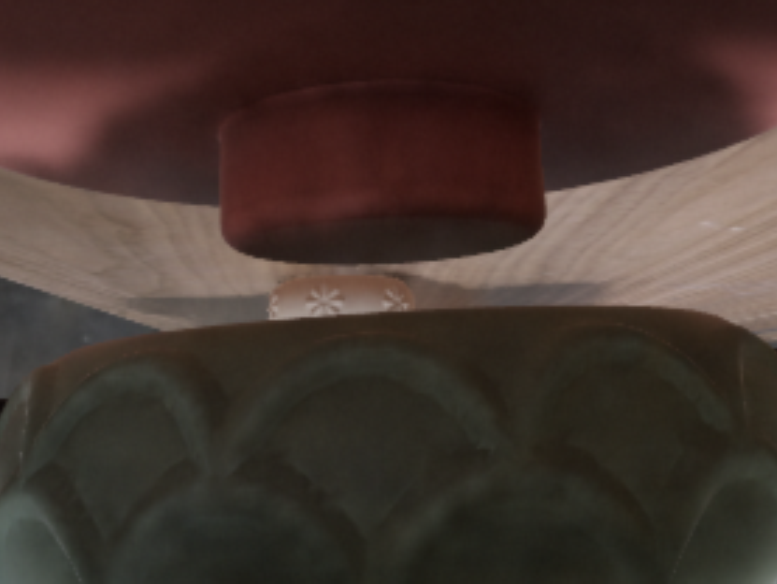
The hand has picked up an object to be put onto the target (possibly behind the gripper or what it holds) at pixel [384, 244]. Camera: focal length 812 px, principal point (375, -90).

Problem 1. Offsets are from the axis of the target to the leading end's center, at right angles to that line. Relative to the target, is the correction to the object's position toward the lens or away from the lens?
Toward the lens

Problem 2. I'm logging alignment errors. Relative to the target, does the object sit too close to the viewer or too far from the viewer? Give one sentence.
It sits too far from the viewer.

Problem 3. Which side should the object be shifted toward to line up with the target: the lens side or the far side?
the lens side
